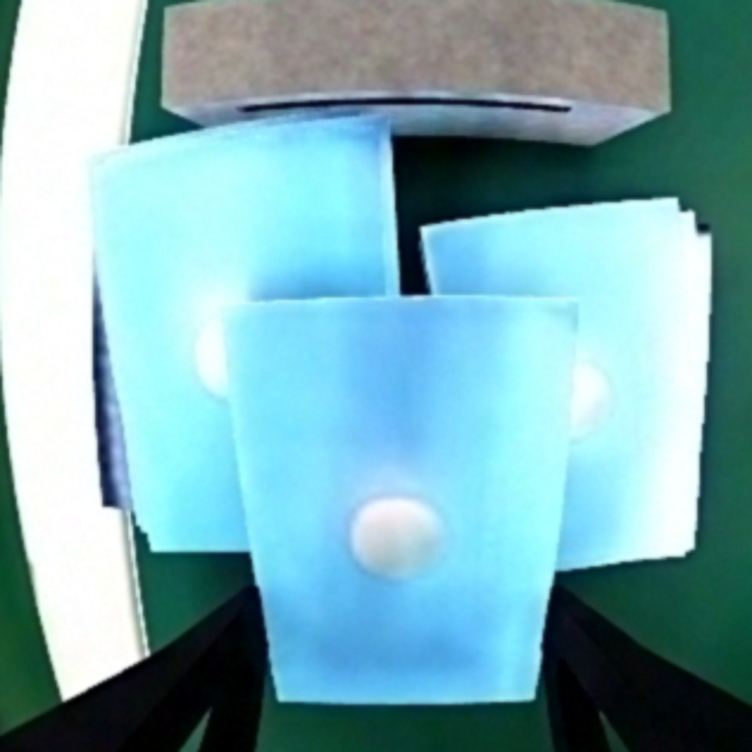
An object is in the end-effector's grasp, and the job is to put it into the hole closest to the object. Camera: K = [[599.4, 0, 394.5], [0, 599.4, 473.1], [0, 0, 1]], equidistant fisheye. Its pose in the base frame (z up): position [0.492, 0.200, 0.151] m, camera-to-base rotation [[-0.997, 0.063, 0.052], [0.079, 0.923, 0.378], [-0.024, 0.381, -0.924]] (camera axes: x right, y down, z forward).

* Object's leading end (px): (398, 296)
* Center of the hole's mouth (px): (403, 101)
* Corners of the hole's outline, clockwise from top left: (233, 107), (573, 107), (566, 113), (241, 112)
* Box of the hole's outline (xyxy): [233, 107, 573, 113]
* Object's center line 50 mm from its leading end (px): (403, 569)
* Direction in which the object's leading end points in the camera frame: [-0.02, -0.91, -0.41]
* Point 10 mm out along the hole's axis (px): (403, 152)
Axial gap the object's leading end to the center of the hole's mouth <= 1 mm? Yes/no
No
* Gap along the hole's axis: 35 mm
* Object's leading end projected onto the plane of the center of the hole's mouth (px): (399, 76)
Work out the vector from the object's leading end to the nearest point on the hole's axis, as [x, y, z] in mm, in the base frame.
[-0.4, 0.0, -18.1]
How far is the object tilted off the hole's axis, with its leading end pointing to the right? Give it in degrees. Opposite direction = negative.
-1
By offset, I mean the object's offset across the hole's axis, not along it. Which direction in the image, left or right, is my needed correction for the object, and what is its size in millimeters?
Right, 1 mm
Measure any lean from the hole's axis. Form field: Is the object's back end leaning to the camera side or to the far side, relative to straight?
The back end leans 2° to the far side.
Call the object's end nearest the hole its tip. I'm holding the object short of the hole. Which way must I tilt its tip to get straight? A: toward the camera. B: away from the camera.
B
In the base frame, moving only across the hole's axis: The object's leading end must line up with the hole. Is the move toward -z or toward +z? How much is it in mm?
-z, 18 mm
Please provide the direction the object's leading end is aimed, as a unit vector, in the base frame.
[-0.06, -1.00, 0.04]
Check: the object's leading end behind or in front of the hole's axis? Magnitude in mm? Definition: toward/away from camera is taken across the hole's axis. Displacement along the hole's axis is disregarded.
In front, 18 mm
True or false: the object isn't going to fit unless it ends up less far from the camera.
False
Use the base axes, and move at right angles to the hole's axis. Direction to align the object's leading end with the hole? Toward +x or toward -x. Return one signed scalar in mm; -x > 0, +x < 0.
0
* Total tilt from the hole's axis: 2°
